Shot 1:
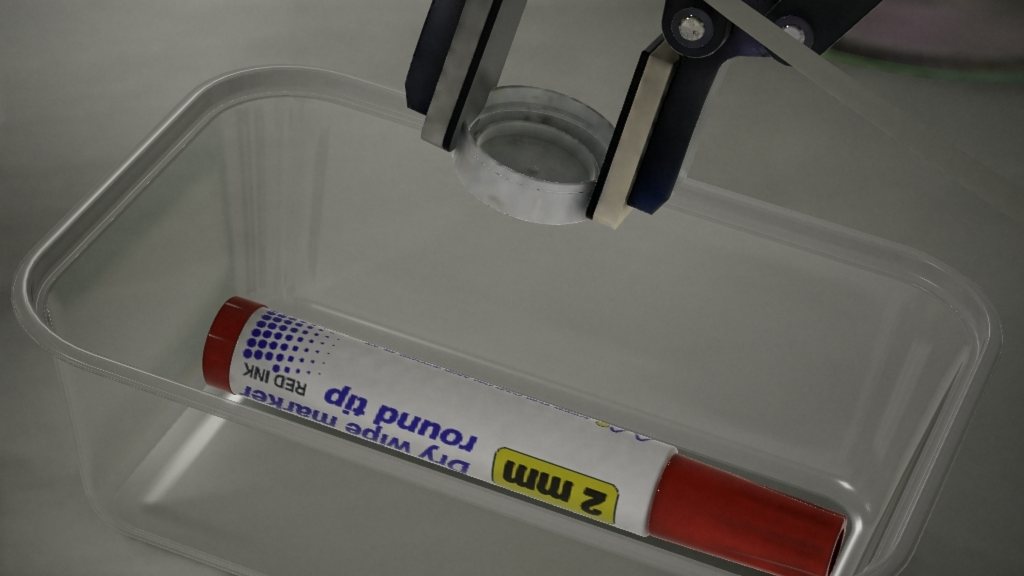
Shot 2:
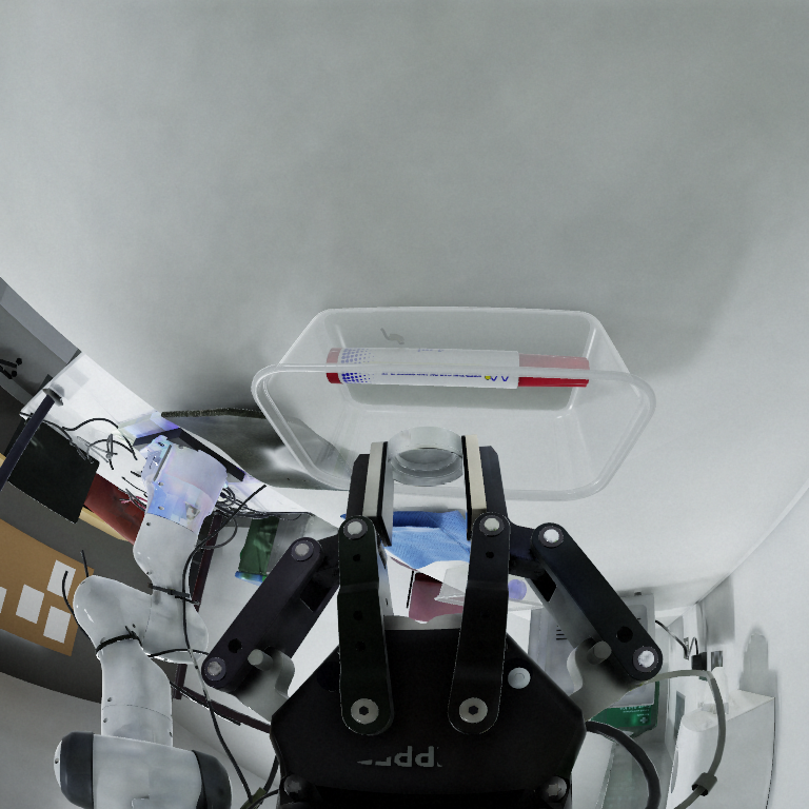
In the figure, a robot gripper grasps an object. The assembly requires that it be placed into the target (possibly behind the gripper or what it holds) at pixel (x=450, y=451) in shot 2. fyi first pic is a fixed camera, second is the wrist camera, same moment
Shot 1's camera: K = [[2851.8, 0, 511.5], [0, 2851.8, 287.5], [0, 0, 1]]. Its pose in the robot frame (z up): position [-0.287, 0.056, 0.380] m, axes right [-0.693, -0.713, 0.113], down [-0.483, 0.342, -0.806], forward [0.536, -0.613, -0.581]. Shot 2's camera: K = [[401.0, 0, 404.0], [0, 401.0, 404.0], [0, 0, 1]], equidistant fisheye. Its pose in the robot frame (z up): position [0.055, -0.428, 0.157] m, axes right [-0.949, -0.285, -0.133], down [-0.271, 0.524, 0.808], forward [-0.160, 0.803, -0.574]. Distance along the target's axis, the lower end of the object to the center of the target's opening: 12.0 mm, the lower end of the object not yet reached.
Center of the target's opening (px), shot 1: x=519, y=299
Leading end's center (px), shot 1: x=531, y=174
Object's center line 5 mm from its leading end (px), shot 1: x=537, y=154
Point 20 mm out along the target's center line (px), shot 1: x=532, y=212
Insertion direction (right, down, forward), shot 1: [-0.11, 0.81, 0.58]
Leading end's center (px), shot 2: x=425, y=447
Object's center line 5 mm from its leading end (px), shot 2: x=425, y=458
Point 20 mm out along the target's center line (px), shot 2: x=446, y=490
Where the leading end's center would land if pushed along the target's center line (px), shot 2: x=428, y=422
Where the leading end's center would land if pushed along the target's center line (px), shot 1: x=524, y=225

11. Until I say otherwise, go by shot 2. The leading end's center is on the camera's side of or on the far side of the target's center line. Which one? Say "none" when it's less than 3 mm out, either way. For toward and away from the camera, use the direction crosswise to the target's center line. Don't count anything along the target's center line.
Camera's side

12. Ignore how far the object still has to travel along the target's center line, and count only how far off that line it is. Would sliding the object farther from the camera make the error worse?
No

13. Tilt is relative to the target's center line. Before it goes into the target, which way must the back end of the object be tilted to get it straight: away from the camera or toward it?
The back end must be tilted 2.0° away from the camera.

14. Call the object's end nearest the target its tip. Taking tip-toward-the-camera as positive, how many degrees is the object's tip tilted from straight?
-2.0 degrees

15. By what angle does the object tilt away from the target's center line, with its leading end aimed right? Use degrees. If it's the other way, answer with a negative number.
-7.4

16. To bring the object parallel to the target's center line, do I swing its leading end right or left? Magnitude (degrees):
7.4° right
